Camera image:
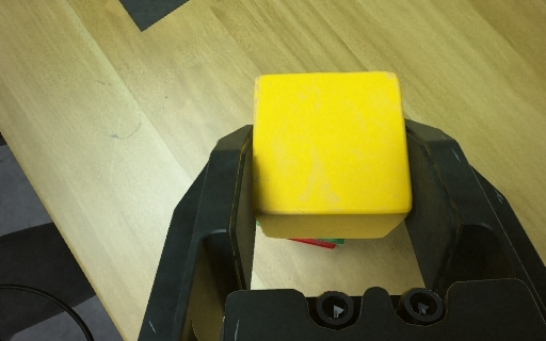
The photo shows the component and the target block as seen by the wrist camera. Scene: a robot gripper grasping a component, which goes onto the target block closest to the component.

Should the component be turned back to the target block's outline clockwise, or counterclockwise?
clockwise

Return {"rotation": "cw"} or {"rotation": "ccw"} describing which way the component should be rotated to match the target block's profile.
{"rotation": "cw"}

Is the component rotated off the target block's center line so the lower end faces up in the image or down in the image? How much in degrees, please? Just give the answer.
Down, 9°

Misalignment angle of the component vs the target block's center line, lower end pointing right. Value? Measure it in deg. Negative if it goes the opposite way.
-1

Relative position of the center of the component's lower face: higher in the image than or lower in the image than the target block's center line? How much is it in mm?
Lower, 1.4 mm

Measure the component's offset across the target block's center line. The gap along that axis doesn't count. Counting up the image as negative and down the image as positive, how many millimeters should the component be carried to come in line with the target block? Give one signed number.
-1.4 mm
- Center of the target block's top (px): [308, 190]
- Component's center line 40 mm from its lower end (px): [329, 138]
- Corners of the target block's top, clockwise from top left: [274, 137], [362, 155], [345, 246], [253, 225]
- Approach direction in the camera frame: [0.09, 0.17, 0.98]
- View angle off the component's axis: 17°
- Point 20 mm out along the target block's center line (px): [308, 184]
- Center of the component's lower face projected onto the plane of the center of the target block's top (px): [319, 193]
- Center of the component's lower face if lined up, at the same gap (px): [308, 178]
